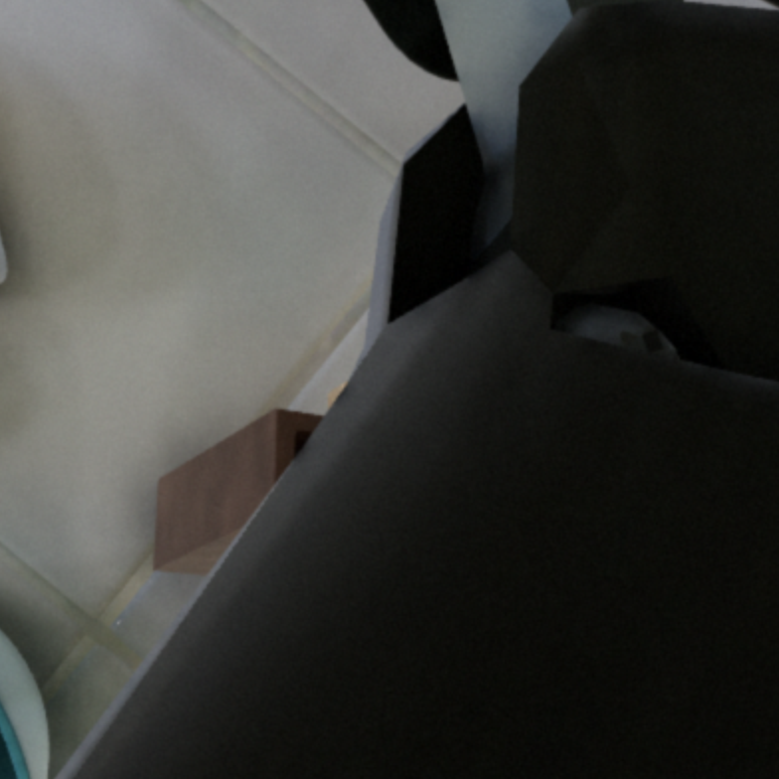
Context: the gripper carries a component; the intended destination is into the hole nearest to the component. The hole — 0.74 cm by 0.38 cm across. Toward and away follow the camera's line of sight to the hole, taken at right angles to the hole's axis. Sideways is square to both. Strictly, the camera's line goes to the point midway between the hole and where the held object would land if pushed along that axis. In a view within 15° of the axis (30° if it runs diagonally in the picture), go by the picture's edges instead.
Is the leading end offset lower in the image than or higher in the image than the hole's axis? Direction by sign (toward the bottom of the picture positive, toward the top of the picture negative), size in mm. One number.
-4.6
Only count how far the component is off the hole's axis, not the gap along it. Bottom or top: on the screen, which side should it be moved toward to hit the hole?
bottom
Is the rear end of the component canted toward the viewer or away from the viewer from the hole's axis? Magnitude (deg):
Unclear from this view: probably between 4 degrees toward and 29 degrees away. A closer look or another angle would help.
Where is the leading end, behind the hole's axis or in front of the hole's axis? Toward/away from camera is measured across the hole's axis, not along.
Behind
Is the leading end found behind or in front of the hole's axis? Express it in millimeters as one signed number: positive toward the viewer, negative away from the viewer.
-4.6
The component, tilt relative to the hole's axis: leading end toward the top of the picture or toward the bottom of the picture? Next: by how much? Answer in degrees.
Can't tell exactly from this view: probably between 27 degrees up and 6 degrees down. I'd look again from closer, or from another side.
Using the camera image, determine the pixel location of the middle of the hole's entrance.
[305, 452]
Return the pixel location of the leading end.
[331, 406]
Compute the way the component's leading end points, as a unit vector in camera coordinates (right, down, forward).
[-0.61, 0.36, 0.71]
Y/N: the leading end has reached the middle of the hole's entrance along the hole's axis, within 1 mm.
No
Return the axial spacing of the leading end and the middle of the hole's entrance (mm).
7.0 mm
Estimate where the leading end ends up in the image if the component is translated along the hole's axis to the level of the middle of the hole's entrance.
[312, 416]
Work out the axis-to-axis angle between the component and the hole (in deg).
8 degrees
